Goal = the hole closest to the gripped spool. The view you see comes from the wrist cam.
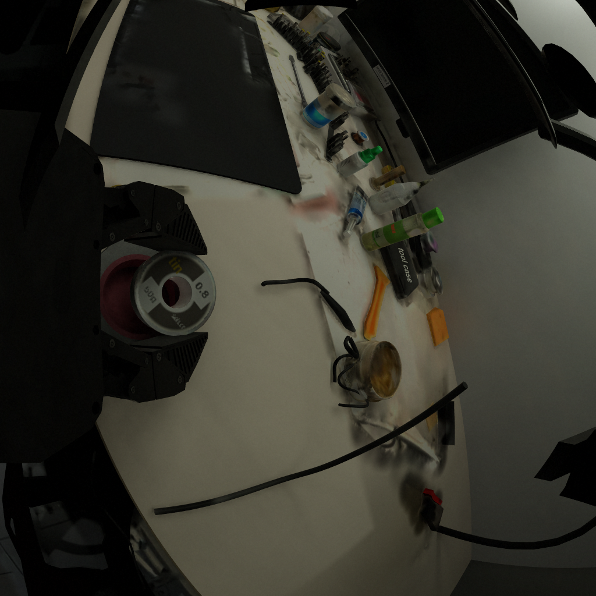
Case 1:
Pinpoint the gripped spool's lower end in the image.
x=166, y=293
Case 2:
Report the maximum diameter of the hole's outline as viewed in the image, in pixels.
76 px
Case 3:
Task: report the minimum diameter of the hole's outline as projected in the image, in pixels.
71 px
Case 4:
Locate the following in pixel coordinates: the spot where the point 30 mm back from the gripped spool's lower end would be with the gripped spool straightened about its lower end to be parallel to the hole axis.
x=177, y=282
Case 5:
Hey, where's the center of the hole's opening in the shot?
x=139, y=295
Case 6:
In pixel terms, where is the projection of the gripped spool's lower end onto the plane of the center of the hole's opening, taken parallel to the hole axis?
x=163, y=296
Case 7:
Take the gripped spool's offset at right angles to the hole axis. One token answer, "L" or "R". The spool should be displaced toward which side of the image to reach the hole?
L
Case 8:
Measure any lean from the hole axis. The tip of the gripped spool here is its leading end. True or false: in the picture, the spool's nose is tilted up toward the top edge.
True
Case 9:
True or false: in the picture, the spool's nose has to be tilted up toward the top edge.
False
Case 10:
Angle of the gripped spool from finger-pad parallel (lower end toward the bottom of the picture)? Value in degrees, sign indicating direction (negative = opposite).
-2
